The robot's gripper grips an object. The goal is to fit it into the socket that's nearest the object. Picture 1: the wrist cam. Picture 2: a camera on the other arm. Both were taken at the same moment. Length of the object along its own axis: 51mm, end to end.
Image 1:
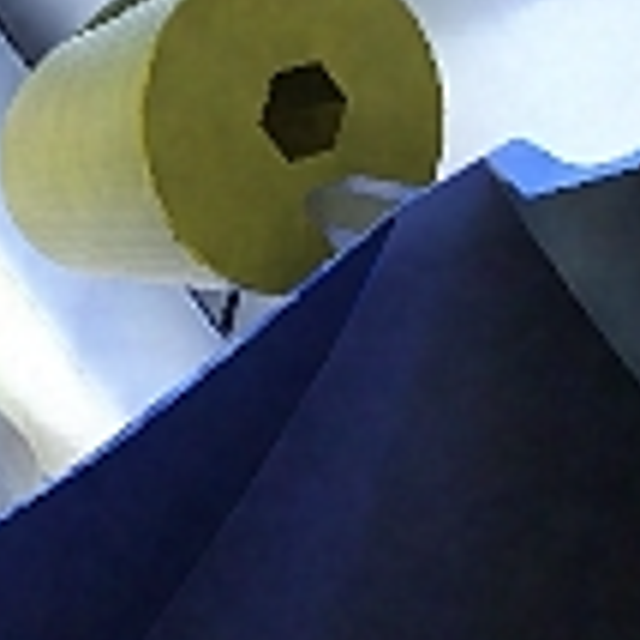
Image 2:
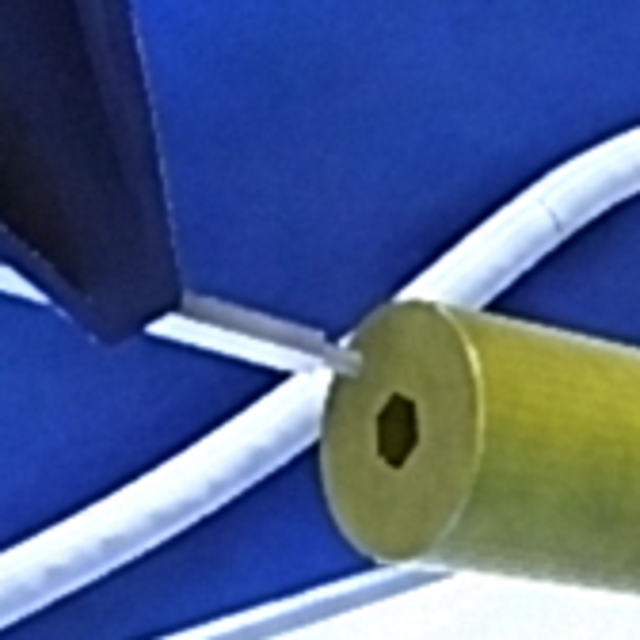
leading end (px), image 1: (317, 205)
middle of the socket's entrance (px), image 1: (304, 111)
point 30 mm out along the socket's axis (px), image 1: (494, 73)
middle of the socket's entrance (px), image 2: (396, 430)
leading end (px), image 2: (357, 364)
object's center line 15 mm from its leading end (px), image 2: (222, 325)
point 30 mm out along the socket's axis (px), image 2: (129, 380)
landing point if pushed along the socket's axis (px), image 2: (380, 369)
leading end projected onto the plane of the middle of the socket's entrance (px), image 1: (302, 206)
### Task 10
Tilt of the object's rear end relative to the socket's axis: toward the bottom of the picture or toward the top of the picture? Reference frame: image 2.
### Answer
up
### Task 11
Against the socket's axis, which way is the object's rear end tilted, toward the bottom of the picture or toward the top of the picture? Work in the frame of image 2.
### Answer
up
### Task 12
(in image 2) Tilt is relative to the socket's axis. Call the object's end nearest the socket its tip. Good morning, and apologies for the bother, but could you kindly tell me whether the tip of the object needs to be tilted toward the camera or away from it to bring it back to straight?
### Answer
Away
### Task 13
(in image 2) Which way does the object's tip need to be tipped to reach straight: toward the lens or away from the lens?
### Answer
Away from the lens, by 6°.
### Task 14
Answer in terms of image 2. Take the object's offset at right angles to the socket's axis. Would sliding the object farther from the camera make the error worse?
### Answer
Yes
